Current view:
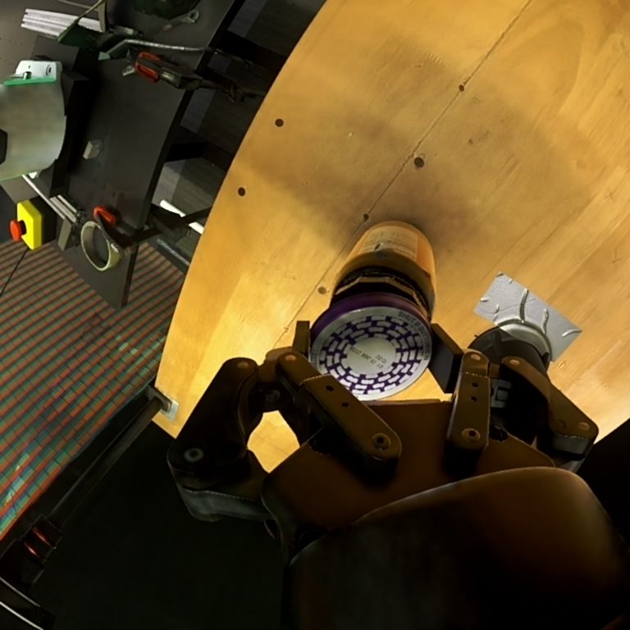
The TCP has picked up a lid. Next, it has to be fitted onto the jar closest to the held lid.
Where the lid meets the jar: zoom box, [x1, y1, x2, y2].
[250, 250, 450, 450]
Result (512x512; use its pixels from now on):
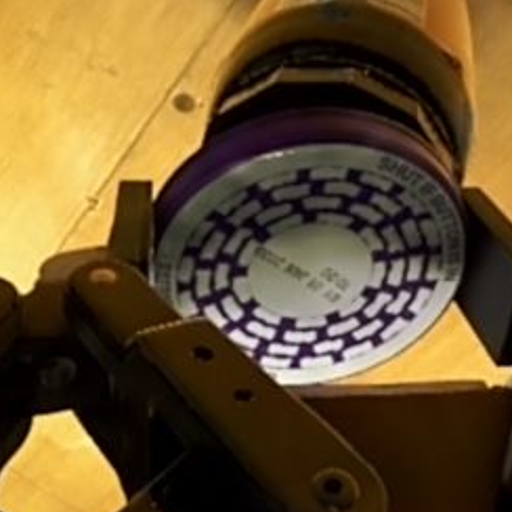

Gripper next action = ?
Swing the lid's tail end 18° left, pivoting on its leading end. Then slide it straight on.
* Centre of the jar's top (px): [319, 202]
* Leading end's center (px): [305, 249]
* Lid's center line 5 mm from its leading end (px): [308, 265]
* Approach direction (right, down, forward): [0.31, -0.48, 0.82]
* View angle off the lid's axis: 41°
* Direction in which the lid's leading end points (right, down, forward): [-0.01, -0.55, 0.83]
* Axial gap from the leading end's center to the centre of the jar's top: 19.1 mm
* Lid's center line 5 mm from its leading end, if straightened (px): [301, 263]
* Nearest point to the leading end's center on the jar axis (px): [305, 250]
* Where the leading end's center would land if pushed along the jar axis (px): [319, 201]
